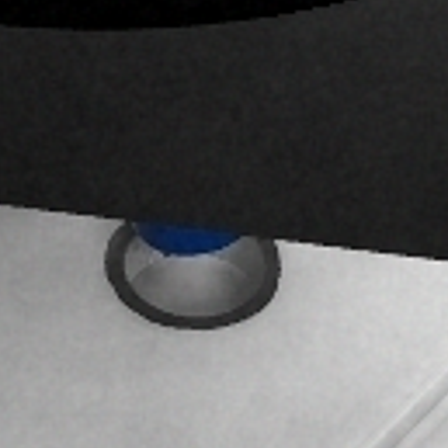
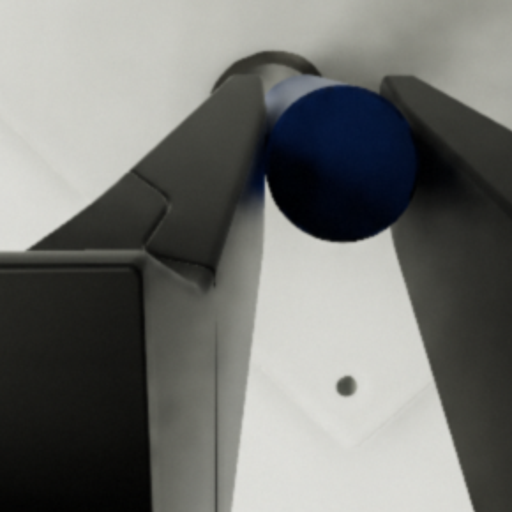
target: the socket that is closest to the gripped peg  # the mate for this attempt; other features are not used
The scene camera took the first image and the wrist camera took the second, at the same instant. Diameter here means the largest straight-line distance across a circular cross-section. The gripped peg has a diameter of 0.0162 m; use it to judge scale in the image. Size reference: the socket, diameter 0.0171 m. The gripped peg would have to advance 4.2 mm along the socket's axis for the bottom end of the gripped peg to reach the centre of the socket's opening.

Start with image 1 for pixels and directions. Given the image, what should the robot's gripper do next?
Swing the gripped peg's back end 13 deg to the right and 2 deg further from the camera, pivoting on its leading end. Move the gripped peg 5.3 mm nearer to the camera. Then push it straight in.
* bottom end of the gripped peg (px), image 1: (197, 207)
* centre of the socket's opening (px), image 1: (195, 263)
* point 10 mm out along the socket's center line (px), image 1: (198, 204)
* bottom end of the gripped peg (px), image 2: (305, 125)
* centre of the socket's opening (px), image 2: (271, 114)
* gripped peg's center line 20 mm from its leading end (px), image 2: (316, 137)
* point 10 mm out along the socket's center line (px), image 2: (274, 133)
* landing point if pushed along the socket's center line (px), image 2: (302, 117)
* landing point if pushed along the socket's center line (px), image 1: (196, 231)
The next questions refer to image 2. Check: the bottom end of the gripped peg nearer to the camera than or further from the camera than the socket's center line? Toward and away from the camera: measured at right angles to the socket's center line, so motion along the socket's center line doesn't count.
further
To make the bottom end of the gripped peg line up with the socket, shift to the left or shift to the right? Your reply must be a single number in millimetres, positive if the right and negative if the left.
-5.0
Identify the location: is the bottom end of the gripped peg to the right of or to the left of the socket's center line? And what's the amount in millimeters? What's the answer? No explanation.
right, 5.0 mm
